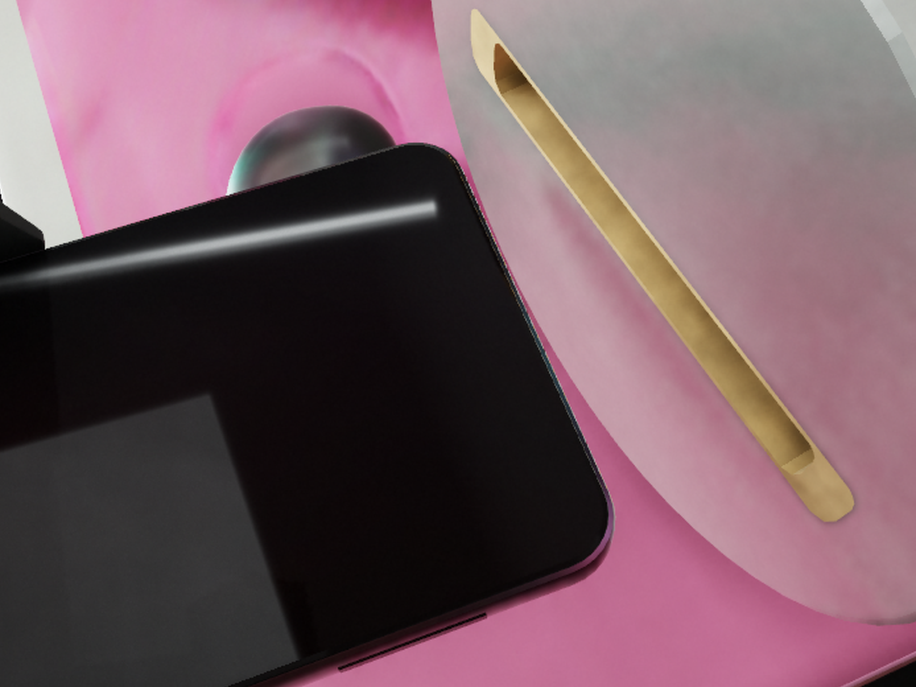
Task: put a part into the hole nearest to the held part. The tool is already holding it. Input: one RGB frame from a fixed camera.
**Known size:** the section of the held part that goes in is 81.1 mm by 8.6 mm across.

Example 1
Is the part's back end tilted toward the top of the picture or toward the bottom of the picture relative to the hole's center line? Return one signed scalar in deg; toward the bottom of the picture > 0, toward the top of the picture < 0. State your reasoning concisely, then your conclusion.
Leading end at (529, 322)
50 mm back along its center line: (214, 425)
If it were straight, that would be at (233, 479)
The difference has a component of 57.4 px toward the top of the picture
At about 6.87 px/mm, that's 57.4 / 6.87 = 8.4 mm
Its back end leans asin(8.4 / 50) = 10° that way, so its leading end points toward the bottom of the picture
Final answer: -10

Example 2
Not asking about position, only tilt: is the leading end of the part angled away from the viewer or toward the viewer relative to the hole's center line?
toward

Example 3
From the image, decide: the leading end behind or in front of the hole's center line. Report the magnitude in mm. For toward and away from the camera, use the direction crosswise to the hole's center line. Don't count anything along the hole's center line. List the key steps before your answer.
Leading end at (529, 322), hole at (633, 244)
Gap along the axis ≈ 18.6 mm
Pushed straight in, it lands at (628, 270)
Its miss has a component of 16.6 px away from the viewer
Scale that way ≈ 2.61 px/mm
Offset = 16.6 / 2.61 = 6.4 mm
Final answer: behind, 6.4 mm

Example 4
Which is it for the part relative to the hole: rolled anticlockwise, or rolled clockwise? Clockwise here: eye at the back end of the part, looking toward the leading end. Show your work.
Across its leading end, its midline runs from (456, 159) to (623, 531)
Matched to the hole, that would run from (455, 143) to (620, 540)
So it's rolled about 7° anticlockwise
Final answer: anticlockwise
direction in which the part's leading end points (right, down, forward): [0.94, -0.31, 0.13]
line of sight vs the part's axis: 80 deg
